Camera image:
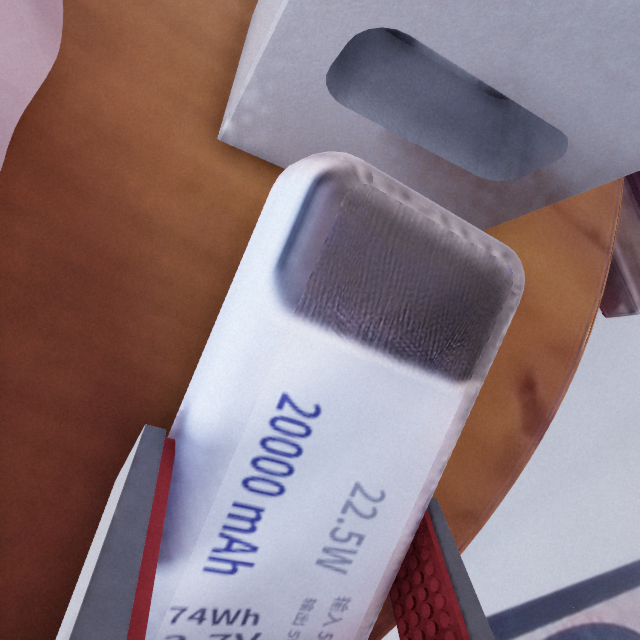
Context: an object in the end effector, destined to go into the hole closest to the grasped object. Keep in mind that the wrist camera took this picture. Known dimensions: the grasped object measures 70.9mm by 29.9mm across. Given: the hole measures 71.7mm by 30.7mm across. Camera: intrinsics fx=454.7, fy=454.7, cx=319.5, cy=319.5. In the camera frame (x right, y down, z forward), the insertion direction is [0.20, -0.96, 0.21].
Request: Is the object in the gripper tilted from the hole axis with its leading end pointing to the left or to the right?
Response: right
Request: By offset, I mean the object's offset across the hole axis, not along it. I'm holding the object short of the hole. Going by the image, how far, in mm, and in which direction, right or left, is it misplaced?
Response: 4.1 mm, left
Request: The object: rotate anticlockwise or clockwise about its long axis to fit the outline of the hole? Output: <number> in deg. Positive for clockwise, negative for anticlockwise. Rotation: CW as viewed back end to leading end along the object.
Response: -1
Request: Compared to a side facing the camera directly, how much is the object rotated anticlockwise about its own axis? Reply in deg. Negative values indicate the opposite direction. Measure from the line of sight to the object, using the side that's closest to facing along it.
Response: -29
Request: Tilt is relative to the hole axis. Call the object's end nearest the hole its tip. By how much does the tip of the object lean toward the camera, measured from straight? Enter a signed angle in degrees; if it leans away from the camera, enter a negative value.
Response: 13°
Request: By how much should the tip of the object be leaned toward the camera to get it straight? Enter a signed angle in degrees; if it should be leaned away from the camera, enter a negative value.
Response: -13°
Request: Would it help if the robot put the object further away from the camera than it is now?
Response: Yes
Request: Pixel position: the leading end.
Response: (419, 204)
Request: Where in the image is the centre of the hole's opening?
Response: (449, 118)
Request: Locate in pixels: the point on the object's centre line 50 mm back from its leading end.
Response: (342, 382)
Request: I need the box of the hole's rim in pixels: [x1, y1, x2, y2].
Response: [327, 30, 567, 180]
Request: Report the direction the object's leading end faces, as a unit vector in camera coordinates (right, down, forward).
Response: [0.39, -0.92, -0.05]
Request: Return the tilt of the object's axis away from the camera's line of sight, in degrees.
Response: 75°
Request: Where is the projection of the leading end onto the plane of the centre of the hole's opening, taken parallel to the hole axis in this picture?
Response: (436, 104)
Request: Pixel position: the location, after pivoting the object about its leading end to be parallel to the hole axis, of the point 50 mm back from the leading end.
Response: (387, 397)
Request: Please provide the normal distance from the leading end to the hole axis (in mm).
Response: 6.5 mm
